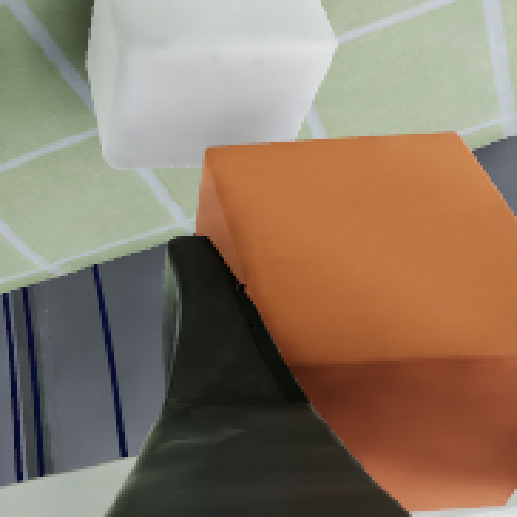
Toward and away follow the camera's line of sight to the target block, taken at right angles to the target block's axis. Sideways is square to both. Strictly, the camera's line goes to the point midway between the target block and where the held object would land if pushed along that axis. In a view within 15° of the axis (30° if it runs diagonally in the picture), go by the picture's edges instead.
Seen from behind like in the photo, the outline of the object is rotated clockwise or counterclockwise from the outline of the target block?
counterclockwise
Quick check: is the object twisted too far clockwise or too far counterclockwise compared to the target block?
counterclockwise
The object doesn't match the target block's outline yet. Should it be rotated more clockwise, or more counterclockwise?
It should be rotated more clockwise.
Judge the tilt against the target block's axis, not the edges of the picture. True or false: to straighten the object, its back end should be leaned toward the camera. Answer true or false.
false
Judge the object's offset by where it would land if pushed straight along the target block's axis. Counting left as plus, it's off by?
-8.8 mm
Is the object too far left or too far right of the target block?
right
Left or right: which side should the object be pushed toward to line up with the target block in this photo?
left
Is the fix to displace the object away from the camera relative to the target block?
No
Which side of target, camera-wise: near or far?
Far.
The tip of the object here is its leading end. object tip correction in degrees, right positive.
2
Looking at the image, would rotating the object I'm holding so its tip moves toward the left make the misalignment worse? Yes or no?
Yes
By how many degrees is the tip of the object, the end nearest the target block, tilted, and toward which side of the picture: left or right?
2° to the left
